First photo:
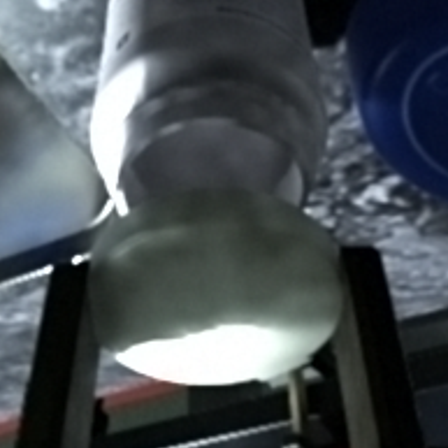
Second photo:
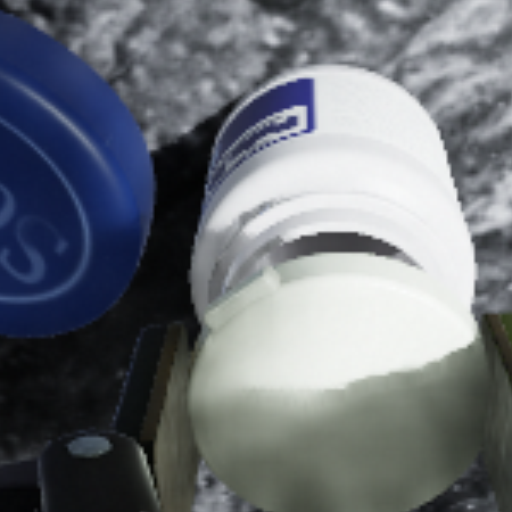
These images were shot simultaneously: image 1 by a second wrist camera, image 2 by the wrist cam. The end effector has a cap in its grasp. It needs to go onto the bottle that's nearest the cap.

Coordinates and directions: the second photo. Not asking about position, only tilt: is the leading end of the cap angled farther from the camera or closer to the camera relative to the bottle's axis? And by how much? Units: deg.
2° closer

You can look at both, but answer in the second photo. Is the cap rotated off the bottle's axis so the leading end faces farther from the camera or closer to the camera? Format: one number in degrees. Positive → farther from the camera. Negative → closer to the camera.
-2

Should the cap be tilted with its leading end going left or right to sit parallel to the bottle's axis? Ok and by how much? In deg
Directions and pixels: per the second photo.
1° left

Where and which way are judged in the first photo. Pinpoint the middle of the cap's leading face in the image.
[213, 279]

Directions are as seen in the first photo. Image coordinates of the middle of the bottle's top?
[212, 195]

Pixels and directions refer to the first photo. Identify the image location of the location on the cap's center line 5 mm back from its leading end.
[214, 301]

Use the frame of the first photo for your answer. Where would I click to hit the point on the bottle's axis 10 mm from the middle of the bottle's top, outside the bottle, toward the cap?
[213, 234]

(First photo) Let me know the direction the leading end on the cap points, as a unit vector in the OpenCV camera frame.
[-0.03, -0.72, 0.69]

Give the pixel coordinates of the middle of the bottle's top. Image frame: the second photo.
[335, 327]

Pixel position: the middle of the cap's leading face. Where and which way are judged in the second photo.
[339, 381]

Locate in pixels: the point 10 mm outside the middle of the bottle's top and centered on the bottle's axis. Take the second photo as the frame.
[336, 359]

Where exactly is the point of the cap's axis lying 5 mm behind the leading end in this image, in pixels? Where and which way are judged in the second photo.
[340, 401]

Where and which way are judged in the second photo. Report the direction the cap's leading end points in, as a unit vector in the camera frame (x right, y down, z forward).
[0.07, -0.28, 0.96]

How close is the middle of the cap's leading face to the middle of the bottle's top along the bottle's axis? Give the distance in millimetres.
19.0 mm

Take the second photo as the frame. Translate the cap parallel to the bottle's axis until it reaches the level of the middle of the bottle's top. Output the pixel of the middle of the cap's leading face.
[336, 318]

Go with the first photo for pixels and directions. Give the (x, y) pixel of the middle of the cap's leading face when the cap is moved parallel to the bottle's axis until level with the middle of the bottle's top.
[211, 201]

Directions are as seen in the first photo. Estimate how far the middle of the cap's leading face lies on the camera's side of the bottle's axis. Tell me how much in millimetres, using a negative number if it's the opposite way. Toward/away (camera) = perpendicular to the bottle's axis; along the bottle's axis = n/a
-1.6
